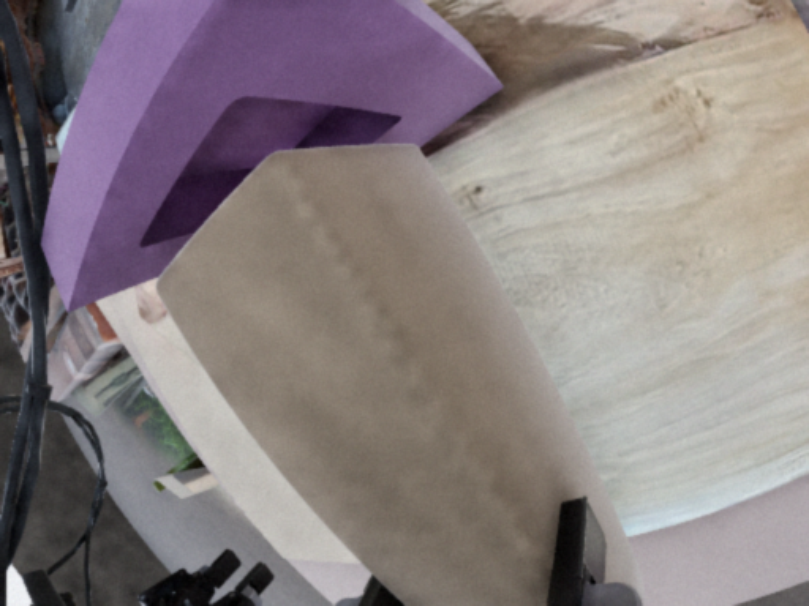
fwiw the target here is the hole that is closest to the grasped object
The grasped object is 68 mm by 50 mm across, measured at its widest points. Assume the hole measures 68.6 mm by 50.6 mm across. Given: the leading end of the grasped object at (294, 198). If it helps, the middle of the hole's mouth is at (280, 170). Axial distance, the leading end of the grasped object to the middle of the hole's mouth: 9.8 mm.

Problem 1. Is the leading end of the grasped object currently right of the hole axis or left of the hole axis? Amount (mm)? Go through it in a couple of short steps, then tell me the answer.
Leading end at (294, 198), hole at (280, 170)
Gap along the axis ≈ 9.8 mm
Pushed straight in, it lands at (276, 168)
Its miss has a component of 2.3 px left
Scale that way ≈ 3.84 px/mm
Offset = 2.3 / 3.84 = 0.6 mm
=> Left, 0.6 mm
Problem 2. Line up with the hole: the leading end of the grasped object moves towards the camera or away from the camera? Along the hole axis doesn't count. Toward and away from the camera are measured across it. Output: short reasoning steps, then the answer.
Leading end at (294, 198), hole at (280, 170)
Gap along the axis ≈ 9.8 mm
Pushed straight in, it lands at (276, 168)
Its miss has a component of 3.9 px towards the camera
Scale that way ≈ 1.37 px/mm
Offset = 3.9 / 1.37 = 2.8 mm
=> Away
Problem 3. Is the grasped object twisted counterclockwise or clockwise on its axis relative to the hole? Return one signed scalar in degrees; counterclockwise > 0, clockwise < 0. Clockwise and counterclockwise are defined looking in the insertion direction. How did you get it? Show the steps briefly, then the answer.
Across its leading end, its midline runs from (241, 245) to (365, 140)
Matched to the hole, that would run from (243, 244) to (364, 140)
So it's rolled about 2° clockwise
=> -2
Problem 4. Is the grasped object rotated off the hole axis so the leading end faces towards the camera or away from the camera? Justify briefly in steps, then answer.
If it were straight, the grasped object would be seen about 73° from end-on
It's seen about 77° from end-on
Its rear end leans 77 - 73 = 4° away from the camera, so its leading end points towards the camera
=> Towards
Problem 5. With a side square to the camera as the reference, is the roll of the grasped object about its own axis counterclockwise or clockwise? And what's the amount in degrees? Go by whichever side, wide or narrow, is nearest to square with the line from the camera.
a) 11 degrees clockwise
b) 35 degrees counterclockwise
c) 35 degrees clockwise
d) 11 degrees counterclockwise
b
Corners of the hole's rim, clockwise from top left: (235, 95), (404, 117), (302, 205), (136, 249)
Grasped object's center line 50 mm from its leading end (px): (399, 362)
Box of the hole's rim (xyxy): [136, 95, 404, 249]
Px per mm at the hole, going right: 3.8
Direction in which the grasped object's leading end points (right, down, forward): [-0.53, -0.84, -0.14]
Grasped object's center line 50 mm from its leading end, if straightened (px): (400, 365)
